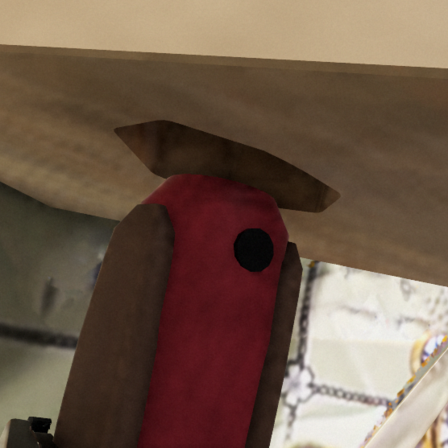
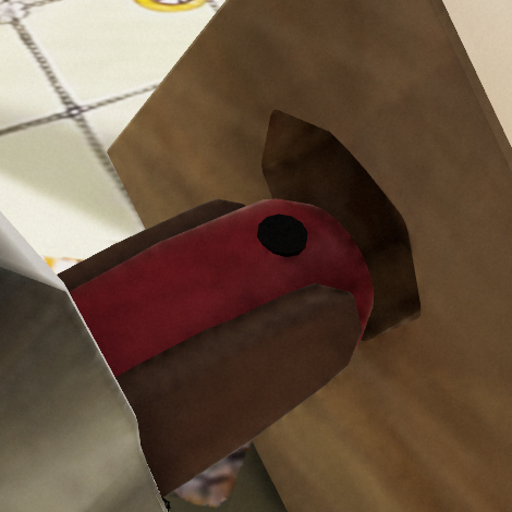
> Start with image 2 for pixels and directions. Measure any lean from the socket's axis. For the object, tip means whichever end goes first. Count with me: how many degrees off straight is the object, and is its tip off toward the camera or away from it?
3 degrees, away from the camera.

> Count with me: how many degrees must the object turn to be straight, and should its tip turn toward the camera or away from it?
3 degrees, toward the camera.

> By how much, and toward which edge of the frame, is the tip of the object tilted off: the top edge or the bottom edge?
2° toward the top edge

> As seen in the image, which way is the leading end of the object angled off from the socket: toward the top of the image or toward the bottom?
top

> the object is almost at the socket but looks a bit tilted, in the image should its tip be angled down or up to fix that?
its tip should be angled down.

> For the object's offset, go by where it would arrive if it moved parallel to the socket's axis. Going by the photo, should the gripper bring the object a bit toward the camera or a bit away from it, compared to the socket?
A bit toward the camera, 1.9 mm.

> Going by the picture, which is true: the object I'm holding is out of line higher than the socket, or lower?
lower
